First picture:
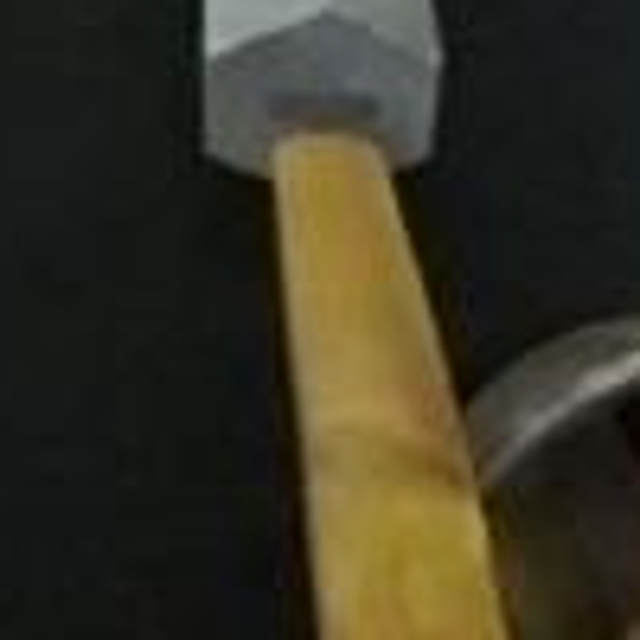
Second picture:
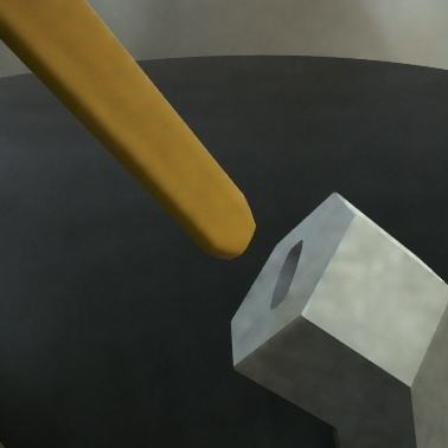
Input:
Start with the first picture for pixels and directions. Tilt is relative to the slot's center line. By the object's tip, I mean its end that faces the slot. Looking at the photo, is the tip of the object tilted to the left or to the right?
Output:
To the left.
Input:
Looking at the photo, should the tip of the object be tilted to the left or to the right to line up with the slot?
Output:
To the right.
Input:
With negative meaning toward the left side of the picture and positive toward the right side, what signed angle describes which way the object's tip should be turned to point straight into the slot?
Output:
+2°
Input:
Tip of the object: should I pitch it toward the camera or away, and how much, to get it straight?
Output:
Toward, 16°
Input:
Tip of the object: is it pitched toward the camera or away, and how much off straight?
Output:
Away, 16°
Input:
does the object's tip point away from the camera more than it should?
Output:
yes
